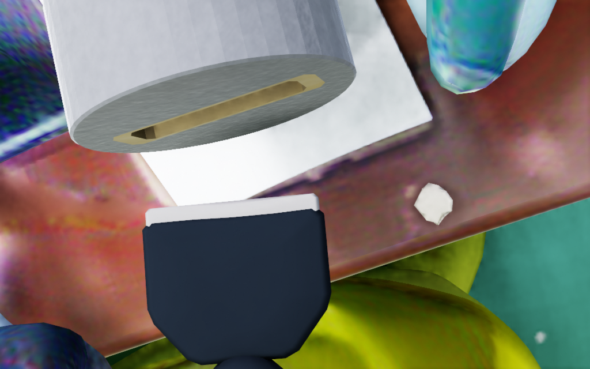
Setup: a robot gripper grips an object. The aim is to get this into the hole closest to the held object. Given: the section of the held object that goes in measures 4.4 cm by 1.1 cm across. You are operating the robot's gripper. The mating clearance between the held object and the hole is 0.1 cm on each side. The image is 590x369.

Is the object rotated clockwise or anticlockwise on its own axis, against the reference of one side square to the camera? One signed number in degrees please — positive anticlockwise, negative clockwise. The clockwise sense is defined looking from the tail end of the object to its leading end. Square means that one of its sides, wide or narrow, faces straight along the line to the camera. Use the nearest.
7.9

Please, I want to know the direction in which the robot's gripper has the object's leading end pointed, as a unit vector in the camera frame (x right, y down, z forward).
[-0.09, -0.99, 0.11]

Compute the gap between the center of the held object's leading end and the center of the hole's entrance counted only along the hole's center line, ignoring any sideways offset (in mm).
23.7

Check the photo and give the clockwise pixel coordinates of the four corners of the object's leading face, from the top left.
(143, 208), (317, 192), (318, 195), (153, 211)

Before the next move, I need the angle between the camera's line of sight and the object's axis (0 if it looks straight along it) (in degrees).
84.6

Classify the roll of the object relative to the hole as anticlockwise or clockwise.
clockwise

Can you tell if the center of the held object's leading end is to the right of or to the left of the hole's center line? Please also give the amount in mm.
1.5 mm left

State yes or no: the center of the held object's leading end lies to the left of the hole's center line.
yes

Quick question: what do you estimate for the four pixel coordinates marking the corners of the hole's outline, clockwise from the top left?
(126, 134), (294, 79), (309, 89), (150, 140)

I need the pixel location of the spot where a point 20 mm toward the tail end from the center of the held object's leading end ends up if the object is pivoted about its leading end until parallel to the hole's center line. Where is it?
(251, 282)

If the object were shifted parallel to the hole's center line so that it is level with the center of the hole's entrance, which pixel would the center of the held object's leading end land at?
(211, 110)

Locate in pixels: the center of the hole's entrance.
(217, 111)

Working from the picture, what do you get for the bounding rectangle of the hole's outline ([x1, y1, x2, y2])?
[126, 79, 309, 140]

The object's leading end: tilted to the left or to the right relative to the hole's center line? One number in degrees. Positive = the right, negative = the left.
8.8

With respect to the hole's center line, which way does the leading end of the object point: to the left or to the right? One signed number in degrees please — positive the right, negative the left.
8.8

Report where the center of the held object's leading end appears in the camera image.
(232, 202)

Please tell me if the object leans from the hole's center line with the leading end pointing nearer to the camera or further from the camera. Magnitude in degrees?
1.4 degrees nearer

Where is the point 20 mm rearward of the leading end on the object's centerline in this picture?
(239, 284)
